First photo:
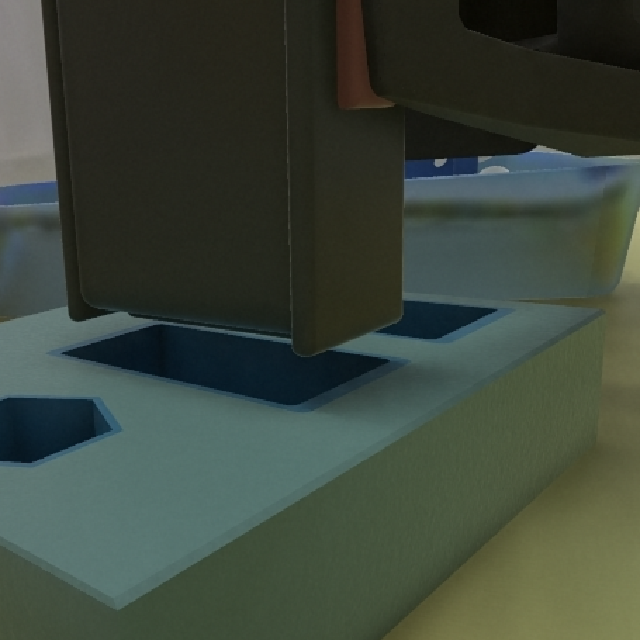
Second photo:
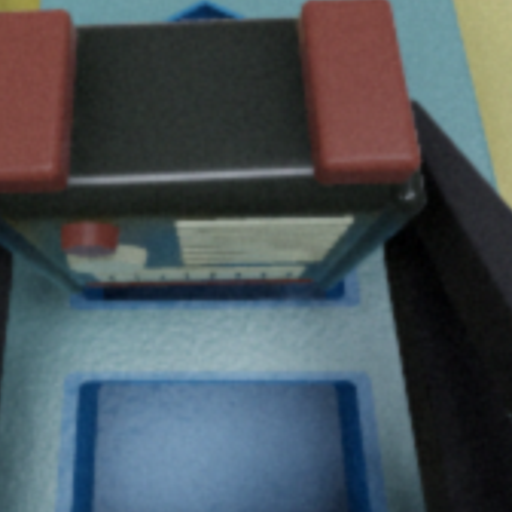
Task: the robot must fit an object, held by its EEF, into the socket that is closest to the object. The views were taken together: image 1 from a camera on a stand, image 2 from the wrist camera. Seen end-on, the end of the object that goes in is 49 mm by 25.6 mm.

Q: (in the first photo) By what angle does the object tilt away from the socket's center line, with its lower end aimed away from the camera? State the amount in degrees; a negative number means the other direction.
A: -1
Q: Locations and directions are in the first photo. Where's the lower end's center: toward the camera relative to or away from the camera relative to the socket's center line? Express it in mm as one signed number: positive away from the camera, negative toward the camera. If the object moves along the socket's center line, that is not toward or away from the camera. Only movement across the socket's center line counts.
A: -1.7
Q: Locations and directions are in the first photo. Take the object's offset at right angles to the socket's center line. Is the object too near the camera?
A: Yes
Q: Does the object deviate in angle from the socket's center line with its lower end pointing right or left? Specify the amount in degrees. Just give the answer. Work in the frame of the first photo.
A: 0 degrees
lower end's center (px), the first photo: (222,328)
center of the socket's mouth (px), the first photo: (212,356)
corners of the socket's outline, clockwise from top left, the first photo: (57,353), (159,323), (393,359), (293,407)
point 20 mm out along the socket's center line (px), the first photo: (207,236)
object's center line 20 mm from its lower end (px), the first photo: (217,203)
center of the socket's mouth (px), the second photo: (211,230)
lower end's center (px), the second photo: (197,223)
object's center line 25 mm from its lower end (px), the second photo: (194,186)
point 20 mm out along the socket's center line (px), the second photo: (210,202)
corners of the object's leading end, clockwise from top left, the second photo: (77,164), (316,157), (332,289), (69,294)
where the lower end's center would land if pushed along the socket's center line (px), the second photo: (198,229)
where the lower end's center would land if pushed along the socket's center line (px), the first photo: (224,358)
